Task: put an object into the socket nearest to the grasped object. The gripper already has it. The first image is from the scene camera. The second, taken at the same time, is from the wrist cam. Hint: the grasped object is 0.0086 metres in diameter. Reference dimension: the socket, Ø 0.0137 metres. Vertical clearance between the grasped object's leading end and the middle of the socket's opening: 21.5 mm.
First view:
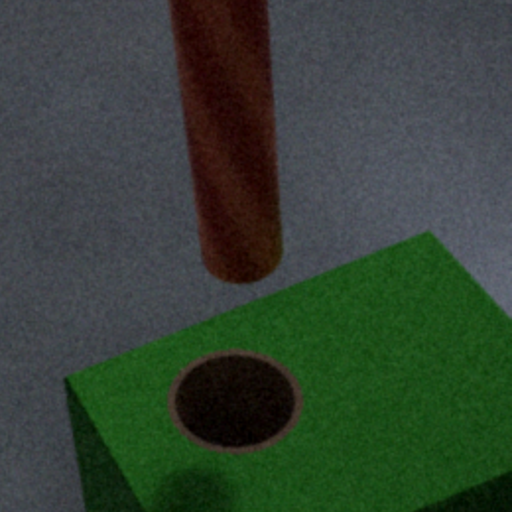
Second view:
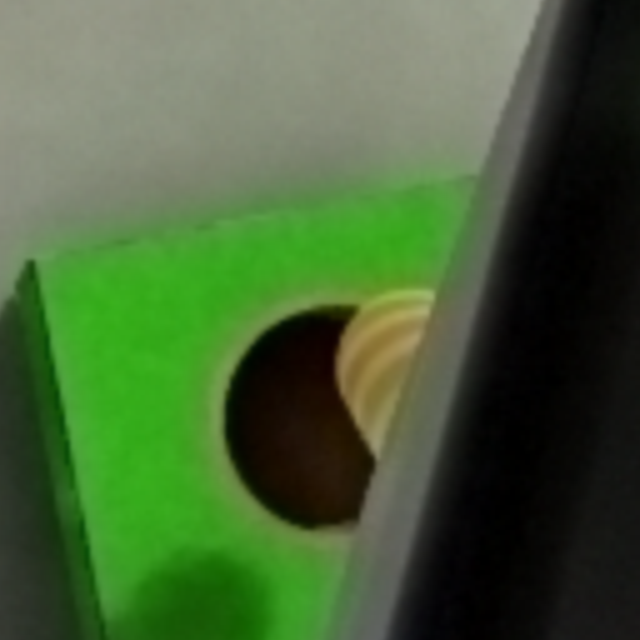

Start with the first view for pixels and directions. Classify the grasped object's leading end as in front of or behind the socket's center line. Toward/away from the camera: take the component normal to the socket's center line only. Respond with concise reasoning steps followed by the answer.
Leading end at [242, 255], socket at [234, 400]
Gap along the axis ≈ 21.5 mm
Pushed straight in, it lands at [245, 378]
Its miss has a component of 21.8 px away from the viewer
Scale that way ≈ 6.63 px/mm
Offset = 21.8 / 6.63 = 3.3 mm
So: behind
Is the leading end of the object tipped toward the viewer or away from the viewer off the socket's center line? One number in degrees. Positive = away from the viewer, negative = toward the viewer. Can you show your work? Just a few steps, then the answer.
Leading end at [242, 255]
20 mm back along its center line: [230, 128]
If it were straight, that would be at [239, 115]
The difference has a component of 11.8 px toward the viewer
At about 6.86 px/mm, that's 11.8 / 6.86 = 1.7 mm
Its back end leans asin(1.7 / 20) = 5° that way, so its leading end points away from the viewer
So: 5
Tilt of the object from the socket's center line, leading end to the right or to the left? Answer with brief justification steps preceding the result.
Leading end at [242, 255]
20 mm back along its center line: [230, 128]
If it were straight, that would be at [239, 115]
The difference has a component of 9.4 px to the left
At about 10.49 px/mm, that's 9.4 / 10.49 = 0.9 mm
Its back end leans asin(0.9 / 20) = 3° that way, so its leading end points to the right
So: right
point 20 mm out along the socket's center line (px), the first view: [230, 287]
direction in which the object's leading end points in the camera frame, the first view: [0.25, 0.57, 0.78]
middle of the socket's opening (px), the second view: [337, 419]
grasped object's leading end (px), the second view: [414, 366]
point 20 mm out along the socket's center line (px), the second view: [372, 417]
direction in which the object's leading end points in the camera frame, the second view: [0.00, -0.07, 1.00]
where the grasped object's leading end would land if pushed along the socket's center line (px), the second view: [372, 373]
